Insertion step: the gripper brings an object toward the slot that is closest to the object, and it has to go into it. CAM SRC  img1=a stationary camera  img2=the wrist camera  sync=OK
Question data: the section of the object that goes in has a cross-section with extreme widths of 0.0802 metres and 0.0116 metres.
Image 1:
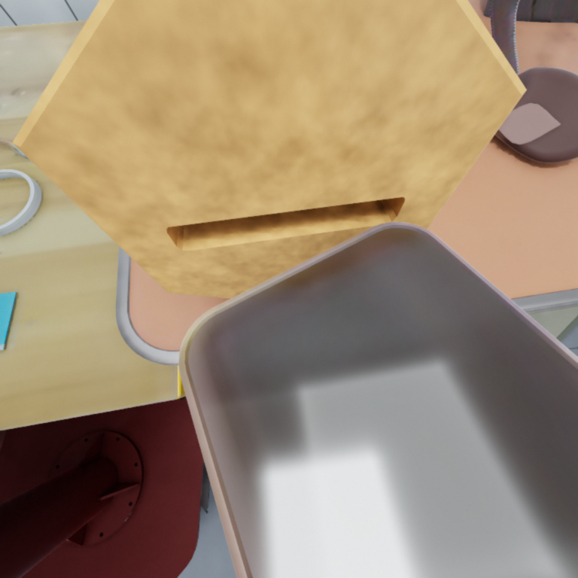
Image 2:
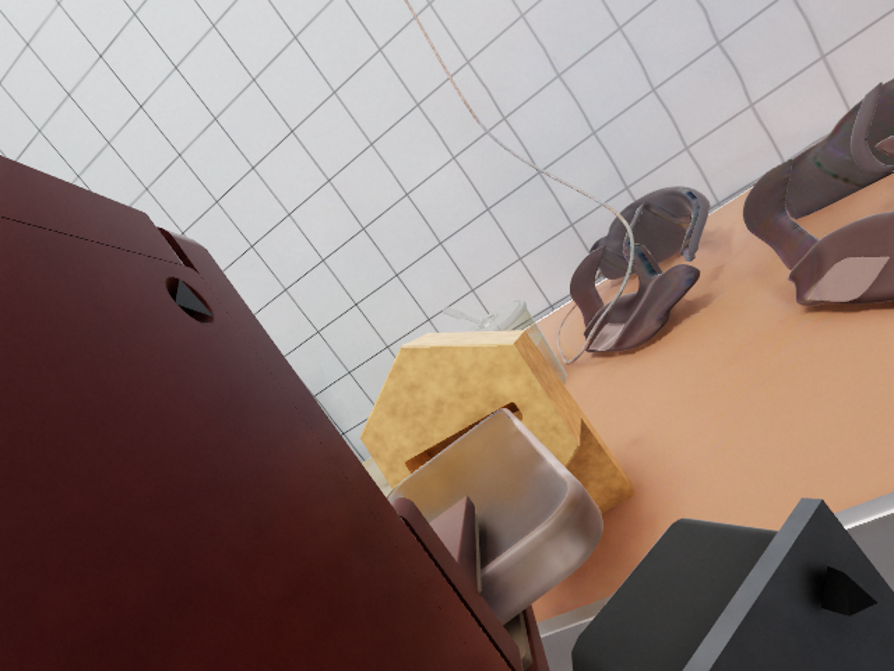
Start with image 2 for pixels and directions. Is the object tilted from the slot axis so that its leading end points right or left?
Left
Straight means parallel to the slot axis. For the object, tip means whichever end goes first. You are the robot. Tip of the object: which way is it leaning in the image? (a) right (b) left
b
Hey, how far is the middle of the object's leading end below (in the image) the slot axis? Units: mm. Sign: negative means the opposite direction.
0
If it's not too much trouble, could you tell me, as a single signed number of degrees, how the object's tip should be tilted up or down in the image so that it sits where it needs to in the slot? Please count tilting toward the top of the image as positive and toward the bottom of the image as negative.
+11°
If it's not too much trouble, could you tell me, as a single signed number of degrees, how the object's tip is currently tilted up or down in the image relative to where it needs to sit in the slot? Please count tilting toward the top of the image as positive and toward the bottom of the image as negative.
-11°
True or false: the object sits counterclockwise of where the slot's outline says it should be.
True.
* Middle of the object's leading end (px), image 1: (298, 271)
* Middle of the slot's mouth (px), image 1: (289, 225)
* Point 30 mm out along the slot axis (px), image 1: (306, 301)
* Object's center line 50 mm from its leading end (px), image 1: (413, 442)
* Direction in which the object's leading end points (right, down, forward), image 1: [-0.47, -0.76, 0.45]
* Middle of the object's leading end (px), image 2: (451, 455)
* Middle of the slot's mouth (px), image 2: (461, 441)
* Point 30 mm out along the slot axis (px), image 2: (447, 462)
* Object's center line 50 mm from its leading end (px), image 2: (451, 480)
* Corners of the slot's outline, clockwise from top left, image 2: (403, 462), (513, 400), (525, 419), (414, 479)
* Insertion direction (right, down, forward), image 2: [0.28, -0.16, 0.95]
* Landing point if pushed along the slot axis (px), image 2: (461, 442)
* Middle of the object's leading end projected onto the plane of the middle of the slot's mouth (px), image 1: (288, 225)
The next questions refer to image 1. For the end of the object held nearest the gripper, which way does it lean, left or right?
right
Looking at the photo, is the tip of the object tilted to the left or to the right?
To the left.
